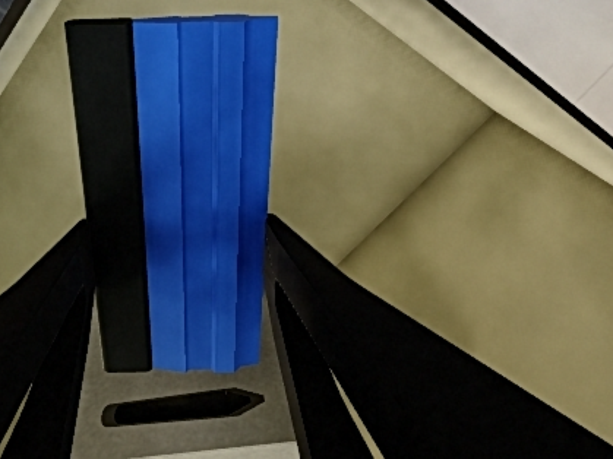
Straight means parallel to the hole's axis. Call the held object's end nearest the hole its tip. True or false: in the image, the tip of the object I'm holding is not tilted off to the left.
False
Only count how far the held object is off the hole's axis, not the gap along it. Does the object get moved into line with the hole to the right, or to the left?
left
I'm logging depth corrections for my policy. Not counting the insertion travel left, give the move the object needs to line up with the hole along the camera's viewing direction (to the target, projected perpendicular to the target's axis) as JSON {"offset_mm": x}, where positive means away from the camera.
{"offset_mm": 9.2}
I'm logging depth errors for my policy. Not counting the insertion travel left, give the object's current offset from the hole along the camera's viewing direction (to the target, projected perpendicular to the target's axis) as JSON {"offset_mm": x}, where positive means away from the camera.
{"offset_mm": -9.2}
